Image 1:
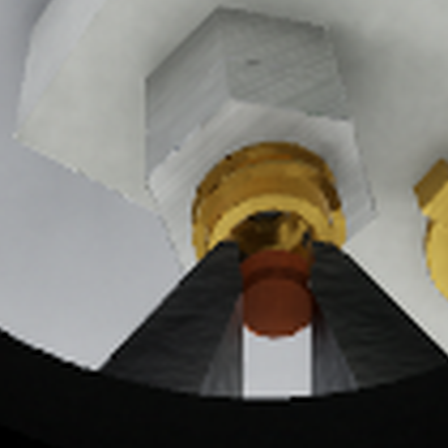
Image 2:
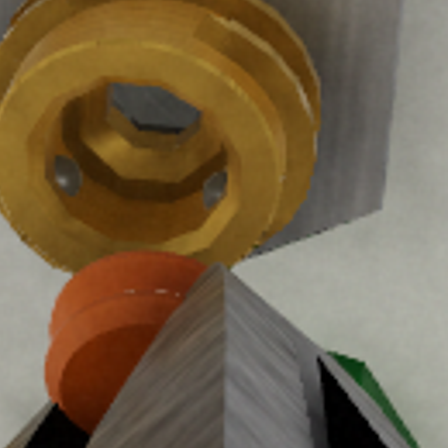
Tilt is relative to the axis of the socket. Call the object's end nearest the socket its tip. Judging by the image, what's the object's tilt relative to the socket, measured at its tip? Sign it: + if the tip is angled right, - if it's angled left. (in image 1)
4°
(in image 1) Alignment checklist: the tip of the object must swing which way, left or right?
left
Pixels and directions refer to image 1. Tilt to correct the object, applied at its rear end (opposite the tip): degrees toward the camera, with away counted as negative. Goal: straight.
-7°
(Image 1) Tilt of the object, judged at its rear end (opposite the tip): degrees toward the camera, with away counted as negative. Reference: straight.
7°
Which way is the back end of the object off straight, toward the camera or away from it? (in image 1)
Toward the camera, by 7°.
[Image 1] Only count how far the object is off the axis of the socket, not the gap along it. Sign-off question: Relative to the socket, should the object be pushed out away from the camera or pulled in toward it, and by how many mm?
Out away from the camera, 4 mm
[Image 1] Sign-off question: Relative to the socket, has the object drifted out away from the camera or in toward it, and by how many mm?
In toward the camera, 4 mm
